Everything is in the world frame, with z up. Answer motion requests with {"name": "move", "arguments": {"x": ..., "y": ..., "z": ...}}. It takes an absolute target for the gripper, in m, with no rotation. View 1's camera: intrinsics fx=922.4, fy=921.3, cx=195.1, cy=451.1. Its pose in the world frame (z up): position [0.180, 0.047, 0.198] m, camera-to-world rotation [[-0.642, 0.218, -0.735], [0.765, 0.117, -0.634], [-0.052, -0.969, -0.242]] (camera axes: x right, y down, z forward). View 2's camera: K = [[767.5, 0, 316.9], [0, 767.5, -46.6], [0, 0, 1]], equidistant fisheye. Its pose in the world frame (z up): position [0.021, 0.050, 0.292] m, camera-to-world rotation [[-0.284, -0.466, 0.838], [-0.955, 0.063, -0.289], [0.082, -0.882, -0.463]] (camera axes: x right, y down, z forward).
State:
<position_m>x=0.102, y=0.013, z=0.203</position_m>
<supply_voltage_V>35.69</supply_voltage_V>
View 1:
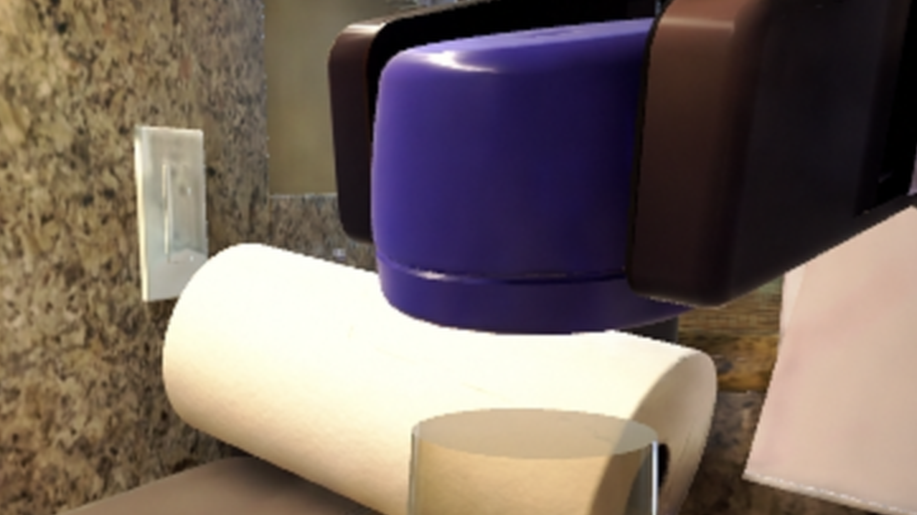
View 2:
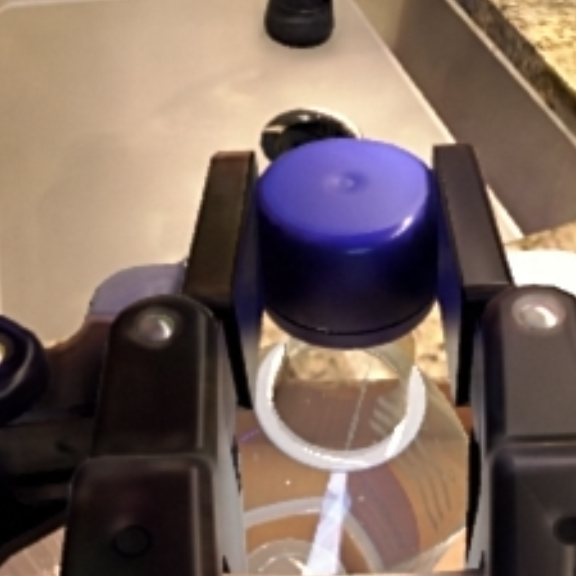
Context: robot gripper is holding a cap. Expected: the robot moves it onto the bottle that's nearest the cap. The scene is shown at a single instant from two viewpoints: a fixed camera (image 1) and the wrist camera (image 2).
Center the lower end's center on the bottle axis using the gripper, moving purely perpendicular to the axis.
{"name": "move", "arguments": {"x": 0.100, "y": 0.012, "z": 0.203}}
